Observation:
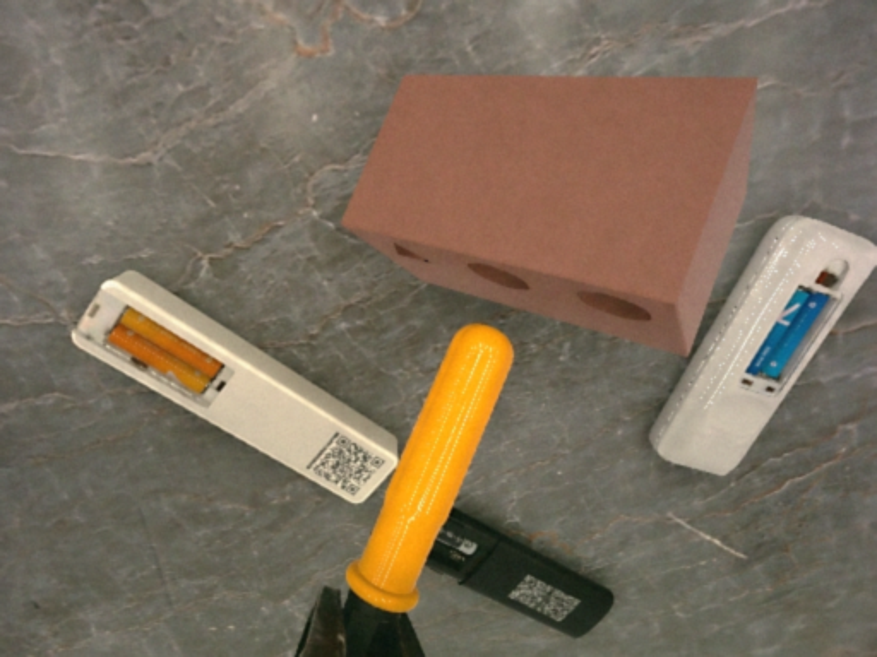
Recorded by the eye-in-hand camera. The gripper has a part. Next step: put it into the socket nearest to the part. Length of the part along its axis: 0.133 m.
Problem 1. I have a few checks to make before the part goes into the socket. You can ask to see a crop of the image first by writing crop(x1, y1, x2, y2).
crop(340, 170, 740, 570)
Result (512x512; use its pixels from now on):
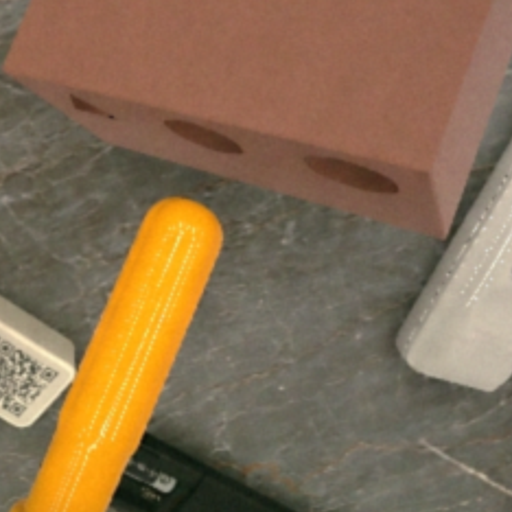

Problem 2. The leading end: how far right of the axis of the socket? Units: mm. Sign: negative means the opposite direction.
3.5

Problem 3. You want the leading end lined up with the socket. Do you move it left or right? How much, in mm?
3.5 mm left

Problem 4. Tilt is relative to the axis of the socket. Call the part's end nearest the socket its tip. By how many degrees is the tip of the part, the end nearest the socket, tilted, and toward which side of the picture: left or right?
2° to the right

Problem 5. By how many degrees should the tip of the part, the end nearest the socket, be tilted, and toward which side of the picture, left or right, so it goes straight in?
2° to the left

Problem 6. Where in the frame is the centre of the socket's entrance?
[203, 137]

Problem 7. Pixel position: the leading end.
[195, 202]

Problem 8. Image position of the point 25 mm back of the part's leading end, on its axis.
[147, 314]

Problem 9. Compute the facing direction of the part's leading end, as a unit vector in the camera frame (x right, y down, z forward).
[0.40, -0.91, 0.10]

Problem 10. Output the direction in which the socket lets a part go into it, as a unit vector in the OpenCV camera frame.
[0.37, -0.92, 0.08]

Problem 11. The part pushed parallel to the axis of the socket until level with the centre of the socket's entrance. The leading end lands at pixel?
[219, 141]

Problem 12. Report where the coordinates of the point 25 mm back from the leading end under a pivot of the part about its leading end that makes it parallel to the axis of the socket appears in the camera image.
[150, 315]
